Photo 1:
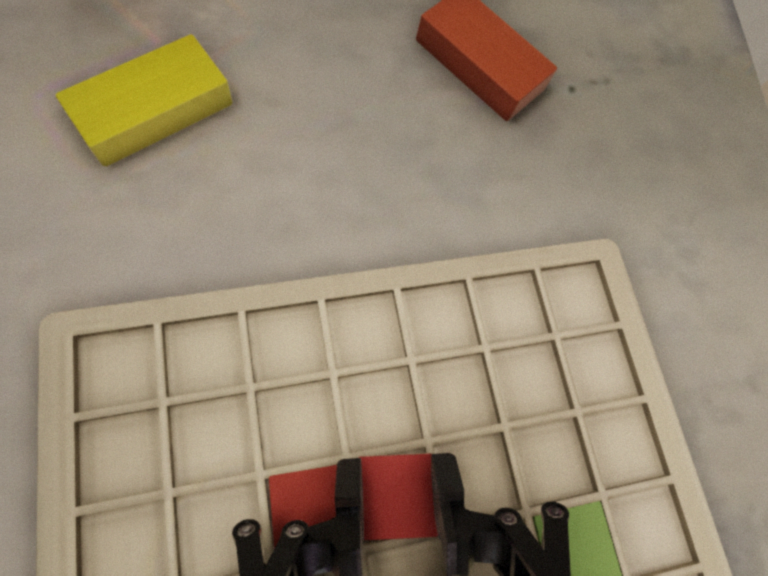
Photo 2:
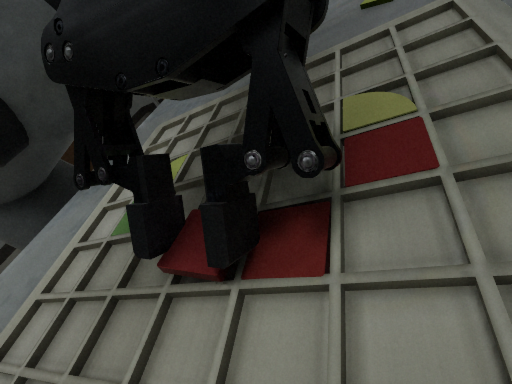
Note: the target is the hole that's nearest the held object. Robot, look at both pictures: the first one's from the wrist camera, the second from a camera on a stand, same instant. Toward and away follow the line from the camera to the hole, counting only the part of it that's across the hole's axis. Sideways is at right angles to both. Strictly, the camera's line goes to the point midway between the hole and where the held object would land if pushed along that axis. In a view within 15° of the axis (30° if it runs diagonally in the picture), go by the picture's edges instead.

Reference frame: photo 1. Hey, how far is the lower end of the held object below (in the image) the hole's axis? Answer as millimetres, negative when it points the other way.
-0.1

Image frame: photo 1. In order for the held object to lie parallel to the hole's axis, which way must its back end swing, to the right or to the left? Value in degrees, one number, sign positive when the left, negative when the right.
-6

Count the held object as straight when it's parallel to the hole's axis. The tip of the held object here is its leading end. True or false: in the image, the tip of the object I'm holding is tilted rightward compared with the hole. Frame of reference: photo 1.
True

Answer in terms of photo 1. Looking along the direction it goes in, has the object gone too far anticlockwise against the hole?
No

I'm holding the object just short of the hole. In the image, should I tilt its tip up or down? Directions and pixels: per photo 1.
Down

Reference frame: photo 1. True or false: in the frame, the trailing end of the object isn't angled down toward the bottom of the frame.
False

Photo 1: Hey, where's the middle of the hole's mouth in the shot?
[396, 494]

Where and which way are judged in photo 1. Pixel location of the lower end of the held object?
[397, 494]

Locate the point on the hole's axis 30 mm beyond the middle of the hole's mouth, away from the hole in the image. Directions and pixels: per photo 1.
[411, 501]

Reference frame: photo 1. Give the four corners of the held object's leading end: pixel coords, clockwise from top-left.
[358, 456], [433, 452], [438, 534], [360, 538]

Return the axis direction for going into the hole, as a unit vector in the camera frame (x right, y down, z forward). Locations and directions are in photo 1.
[-0.12, 0.31, 0.94]

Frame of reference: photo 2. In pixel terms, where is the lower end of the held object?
[208, 244]

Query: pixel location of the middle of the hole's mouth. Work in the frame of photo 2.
[212, 247]

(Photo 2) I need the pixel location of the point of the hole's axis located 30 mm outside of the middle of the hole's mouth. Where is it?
[154, 190]

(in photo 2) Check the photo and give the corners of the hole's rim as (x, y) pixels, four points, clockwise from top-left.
[195, 223], [252, 212], [234, 280], [169, 285]

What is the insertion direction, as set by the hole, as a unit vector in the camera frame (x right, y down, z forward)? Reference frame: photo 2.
[0.47, 0.67, 0.58]

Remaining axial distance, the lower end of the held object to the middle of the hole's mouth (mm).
2.4 mm

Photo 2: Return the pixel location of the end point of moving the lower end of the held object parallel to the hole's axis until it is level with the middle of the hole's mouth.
[211, 247]

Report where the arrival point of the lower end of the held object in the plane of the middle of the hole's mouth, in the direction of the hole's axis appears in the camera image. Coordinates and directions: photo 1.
[396, 494]
